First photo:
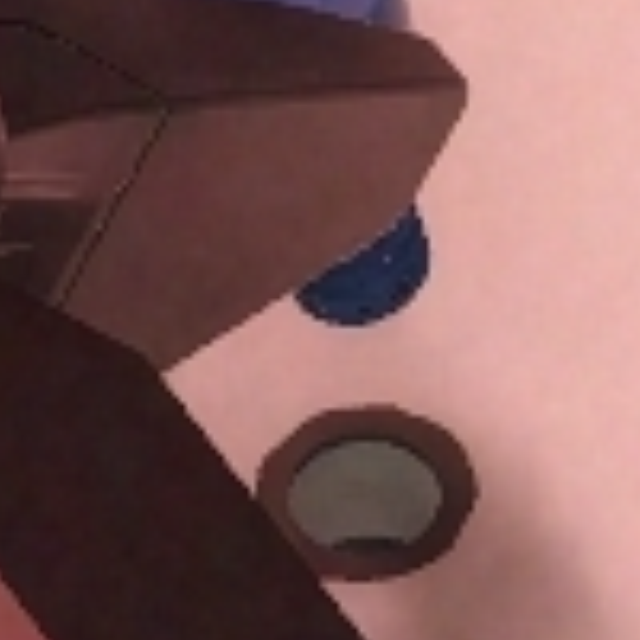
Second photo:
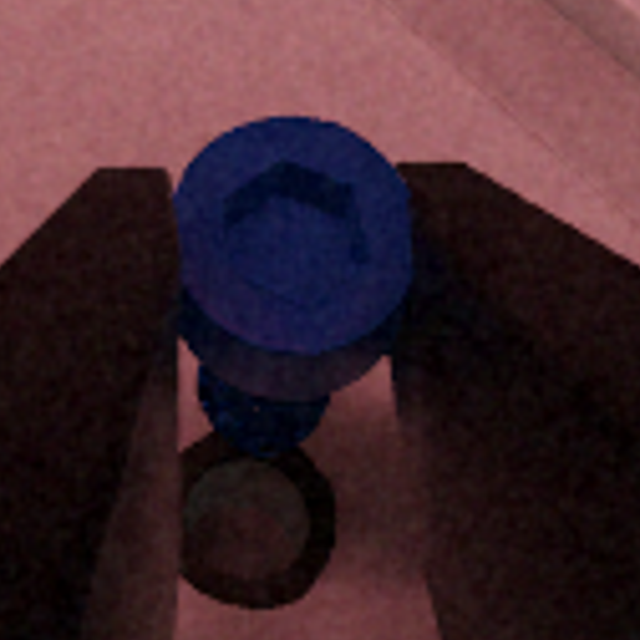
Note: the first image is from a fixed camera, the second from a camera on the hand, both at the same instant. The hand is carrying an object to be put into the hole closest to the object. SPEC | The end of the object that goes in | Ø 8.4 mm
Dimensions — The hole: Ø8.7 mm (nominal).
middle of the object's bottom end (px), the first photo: (359, 267)
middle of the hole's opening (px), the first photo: (364, 492)
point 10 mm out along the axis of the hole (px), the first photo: (359, 385)
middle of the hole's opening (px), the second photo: (247, 515)
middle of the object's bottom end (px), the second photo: (261, 388)
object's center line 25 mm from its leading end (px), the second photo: (290, 253)
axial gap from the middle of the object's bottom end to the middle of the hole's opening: 19.9 mm
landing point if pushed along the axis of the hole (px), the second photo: (240, 507)
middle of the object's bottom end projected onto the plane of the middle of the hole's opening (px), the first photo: (369, 483)
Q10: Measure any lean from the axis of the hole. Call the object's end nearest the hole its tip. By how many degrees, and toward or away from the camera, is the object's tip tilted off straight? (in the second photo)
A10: 8 degrees, away from the camera.
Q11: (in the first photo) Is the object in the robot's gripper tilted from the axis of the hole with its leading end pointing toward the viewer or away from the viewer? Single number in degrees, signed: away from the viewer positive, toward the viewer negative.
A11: 3
